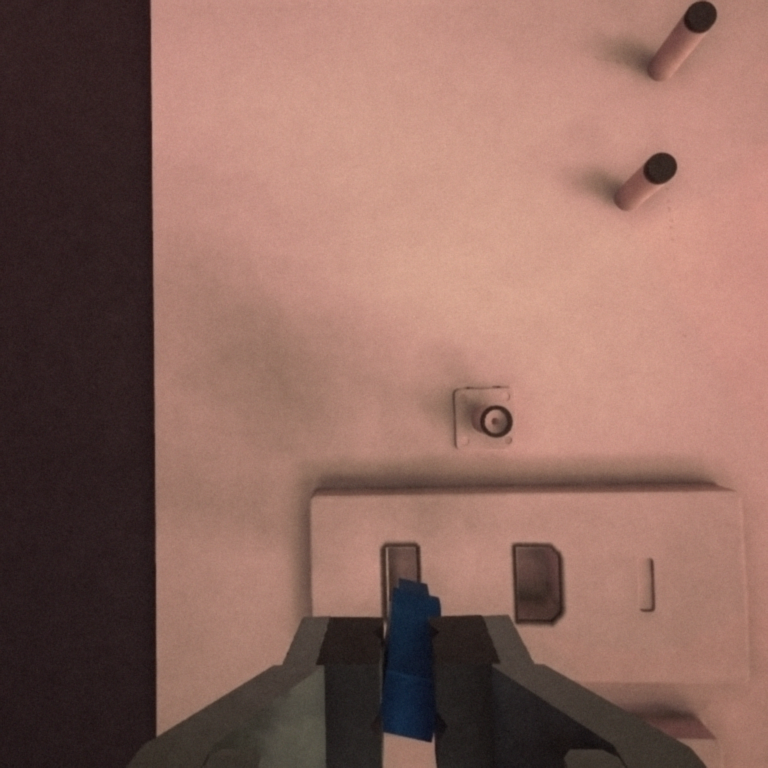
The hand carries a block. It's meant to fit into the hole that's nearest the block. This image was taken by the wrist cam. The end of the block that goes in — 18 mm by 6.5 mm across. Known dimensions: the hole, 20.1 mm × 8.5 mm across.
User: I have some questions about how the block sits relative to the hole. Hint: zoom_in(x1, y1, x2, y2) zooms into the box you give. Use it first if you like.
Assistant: zoom_in(250, 480, 530, 760)
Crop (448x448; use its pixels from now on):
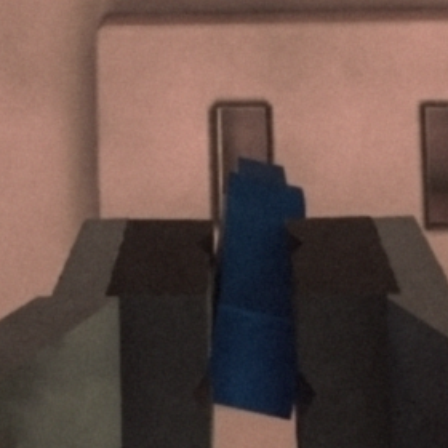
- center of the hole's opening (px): (242, 166)
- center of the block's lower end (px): (250, 226)
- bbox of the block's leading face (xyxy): [215, 156, 284, 297]
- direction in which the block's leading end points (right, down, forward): [0.03, 0.04, 1.00]
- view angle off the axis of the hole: 23.2°

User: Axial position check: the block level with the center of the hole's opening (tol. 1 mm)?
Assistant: no
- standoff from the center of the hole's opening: 26.4 mm
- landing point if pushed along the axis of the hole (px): (250, 147)

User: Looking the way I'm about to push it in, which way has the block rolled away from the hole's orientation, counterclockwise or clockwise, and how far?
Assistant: Clockwise, 11.2°.

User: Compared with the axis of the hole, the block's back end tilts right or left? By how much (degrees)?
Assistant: right, 1.4°

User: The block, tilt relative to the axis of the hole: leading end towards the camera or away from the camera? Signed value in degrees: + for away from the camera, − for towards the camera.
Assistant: +0.8

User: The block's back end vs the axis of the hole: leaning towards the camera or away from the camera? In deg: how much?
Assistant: towards, 0.8°

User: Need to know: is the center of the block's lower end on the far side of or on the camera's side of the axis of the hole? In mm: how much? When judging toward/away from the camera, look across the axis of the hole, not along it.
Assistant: camera's side, 3.3 mm

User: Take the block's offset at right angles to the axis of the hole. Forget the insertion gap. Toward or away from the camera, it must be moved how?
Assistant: Away from the camera

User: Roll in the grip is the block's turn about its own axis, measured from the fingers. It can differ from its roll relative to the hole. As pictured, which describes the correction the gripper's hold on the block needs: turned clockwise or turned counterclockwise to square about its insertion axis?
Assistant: It needs to be turned counterclockwise.
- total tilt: 1.6°
